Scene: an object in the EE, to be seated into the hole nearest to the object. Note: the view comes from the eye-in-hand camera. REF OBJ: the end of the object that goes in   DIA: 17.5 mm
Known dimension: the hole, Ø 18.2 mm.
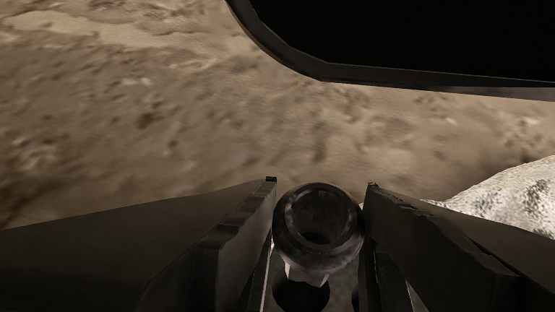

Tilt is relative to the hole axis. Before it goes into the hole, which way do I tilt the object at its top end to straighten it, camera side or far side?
Far side

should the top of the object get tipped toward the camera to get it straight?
no

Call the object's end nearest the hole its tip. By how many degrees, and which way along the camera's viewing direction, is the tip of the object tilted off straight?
15° away from the camera

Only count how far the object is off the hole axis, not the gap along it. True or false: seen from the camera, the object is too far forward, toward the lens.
True

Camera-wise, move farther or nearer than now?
Farther

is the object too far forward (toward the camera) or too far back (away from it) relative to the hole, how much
too far forward, 2.7 mm
